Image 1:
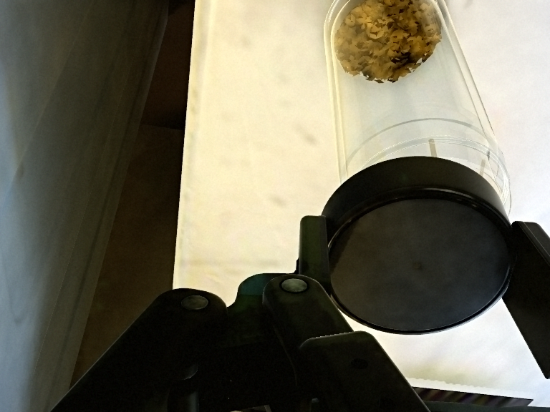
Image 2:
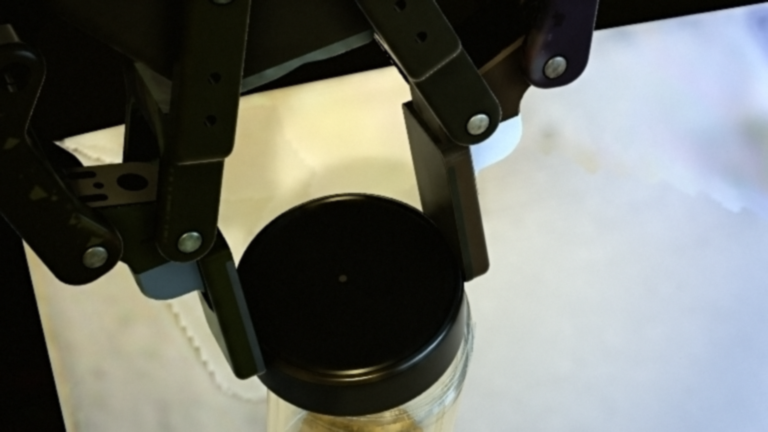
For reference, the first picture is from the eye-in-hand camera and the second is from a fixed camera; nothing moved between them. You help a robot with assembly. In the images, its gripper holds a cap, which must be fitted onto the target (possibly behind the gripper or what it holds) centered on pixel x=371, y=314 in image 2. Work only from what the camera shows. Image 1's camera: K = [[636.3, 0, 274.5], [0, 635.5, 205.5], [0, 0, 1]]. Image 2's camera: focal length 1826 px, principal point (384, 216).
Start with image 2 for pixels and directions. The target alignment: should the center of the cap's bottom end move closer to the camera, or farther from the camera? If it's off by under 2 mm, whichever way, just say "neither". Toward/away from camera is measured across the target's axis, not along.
farther
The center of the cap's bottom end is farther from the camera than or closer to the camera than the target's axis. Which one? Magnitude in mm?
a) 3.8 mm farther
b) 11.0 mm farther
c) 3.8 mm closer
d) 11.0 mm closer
c
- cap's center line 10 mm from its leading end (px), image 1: (414, 258)
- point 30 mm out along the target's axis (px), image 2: (374, 252)
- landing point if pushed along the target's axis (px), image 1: (408, 221)
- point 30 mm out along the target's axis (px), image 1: (447, 308)
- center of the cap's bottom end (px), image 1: (410, 233)
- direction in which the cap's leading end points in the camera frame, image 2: [0.07, 0.59, 0.81]
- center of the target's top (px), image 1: (428, 218)
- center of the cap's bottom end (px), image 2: (352, 319)
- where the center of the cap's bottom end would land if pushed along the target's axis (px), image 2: (352, 328)
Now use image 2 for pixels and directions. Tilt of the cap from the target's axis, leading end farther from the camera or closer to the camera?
closer
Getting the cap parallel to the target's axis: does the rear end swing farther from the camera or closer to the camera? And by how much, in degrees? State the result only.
7° closer
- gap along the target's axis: 4.7 mm
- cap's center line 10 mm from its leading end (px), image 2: (348, 294)
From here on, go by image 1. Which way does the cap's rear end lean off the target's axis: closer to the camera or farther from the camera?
closer
